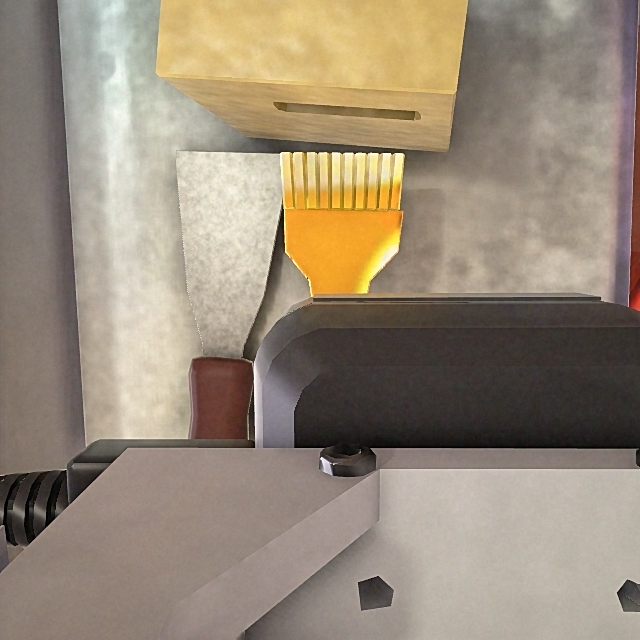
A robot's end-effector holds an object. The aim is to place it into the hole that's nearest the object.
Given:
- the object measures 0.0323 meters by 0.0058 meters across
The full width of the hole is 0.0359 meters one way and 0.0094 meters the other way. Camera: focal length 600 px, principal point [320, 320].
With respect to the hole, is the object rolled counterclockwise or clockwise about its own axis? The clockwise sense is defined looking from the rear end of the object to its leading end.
clockwise

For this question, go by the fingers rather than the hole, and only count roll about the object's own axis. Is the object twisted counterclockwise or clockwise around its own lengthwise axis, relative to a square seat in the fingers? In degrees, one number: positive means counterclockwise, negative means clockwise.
-1

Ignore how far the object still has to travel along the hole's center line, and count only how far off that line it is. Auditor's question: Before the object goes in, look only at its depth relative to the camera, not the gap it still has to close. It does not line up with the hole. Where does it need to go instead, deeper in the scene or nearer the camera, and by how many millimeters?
Nearer the camera, 9.3 mm

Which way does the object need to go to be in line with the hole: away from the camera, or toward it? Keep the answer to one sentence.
It needs to go toward the camera.

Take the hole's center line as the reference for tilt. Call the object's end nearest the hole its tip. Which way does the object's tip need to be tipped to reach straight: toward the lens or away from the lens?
Toward the lens, by 2°.

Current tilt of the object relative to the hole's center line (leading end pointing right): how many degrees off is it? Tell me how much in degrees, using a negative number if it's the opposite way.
-6

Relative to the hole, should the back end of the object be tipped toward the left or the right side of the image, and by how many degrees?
Toward the left side, 6 degrees

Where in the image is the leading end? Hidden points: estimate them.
[342, 154]

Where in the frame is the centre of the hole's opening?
[346, 111]

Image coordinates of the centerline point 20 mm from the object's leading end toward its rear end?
[341, 231]

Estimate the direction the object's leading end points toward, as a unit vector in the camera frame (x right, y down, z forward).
[0.01, -1.00, -0.07]

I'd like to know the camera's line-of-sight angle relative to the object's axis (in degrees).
79

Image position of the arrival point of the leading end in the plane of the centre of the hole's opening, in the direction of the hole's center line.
[345, 119]
